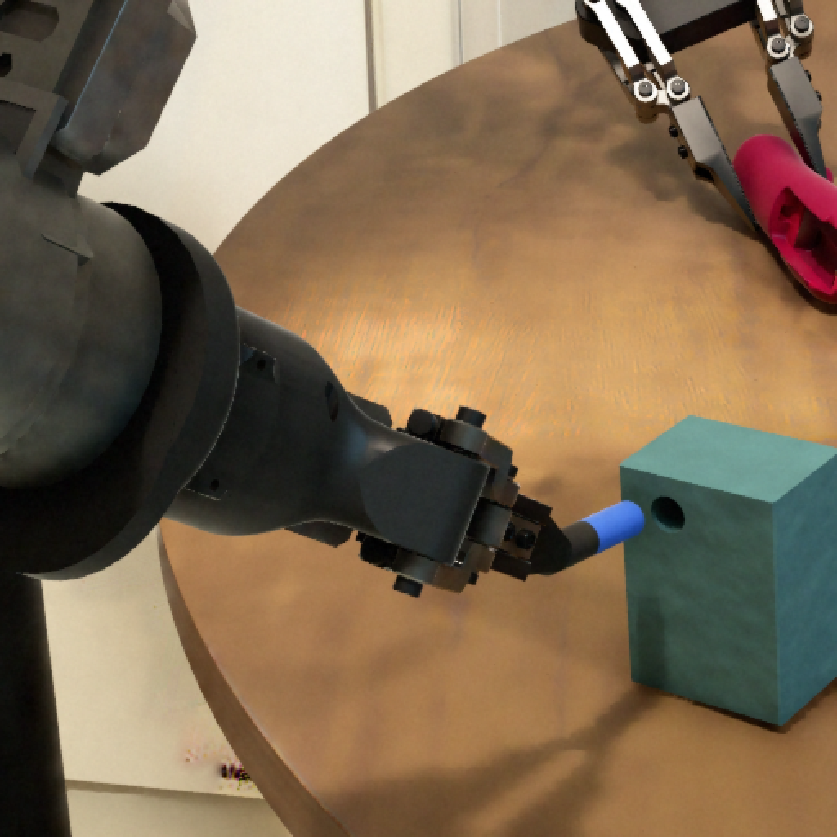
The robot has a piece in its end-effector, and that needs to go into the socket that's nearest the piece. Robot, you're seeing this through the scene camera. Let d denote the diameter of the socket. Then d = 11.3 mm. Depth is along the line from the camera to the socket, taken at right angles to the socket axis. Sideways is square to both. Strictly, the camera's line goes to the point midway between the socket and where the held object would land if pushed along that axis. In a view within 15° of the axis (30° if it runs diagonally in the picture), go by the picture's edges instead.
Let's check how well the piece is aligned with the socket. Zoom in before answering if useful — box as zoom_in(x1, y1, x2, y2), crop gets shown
zoom_in(540, 440, 730, 630)
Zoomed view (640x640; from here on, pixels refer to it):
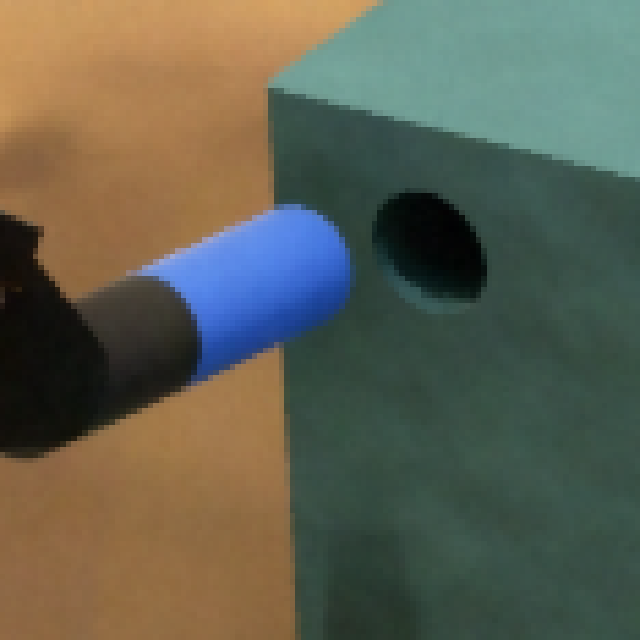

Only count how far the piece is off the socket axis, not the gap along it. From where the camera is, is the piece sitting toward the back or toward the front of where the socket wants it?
back

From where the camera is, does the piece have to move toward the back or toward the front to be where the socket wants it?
front

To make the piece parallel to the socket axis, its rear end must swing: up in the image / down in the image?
Down

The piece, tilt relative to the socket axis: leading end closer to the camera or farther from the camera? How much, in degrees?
7° farther

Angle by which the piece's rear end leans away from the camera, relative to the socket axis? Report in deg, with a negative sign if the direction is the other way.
-7
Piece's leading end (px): [308, 261]
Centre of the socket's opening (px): [429, 253]
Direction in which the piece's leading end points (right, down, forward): [0.60, -0.22, 0.77]
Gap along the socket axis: 7.9 mm
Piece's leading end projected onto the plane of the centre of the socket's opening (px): [360, 223]
